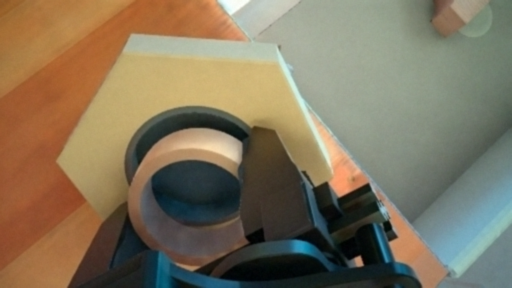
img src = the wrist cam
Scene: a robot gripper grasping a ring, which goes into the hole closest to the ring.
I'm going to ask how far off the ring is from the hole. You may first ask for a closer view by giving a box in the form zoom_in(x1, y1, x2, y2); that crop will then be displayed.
zoom_in(110, 38, 360, 288)
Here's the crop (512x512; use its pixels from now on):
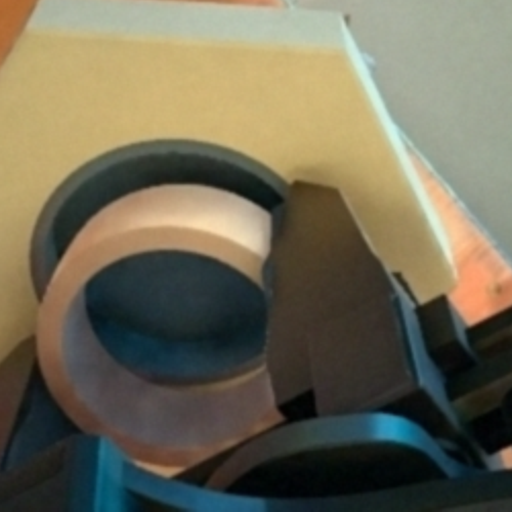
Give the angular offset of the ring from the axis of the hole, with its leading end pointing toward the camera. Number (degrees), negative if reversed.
-6
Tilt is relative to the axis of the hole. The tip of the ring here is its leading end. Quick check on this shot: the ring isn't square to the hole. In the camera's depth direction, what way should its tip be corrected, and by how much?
Toward the camera, 6°
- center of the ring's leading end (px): [189, 302]
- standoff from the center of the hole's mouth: 5.2 mm
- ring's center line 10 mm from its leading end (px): [180, 335]
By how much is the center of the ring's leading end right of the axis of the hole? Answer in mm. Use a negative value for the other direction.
2.1
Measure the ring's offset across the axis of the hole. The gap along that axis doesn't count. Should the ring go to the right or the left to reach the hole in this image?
The left
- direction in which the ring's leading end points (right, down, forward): [0.04, -0.41, 0.91]
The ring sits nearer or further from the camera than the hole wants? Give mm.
Further, 2.3 mm.
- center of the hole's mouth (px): [178, 270]
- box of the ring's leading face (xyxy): [60, 182, 319, 412]
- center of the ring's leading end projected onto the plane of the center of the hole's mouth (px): [191, 283]
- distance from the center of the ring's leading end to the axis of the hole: 3.1 mm
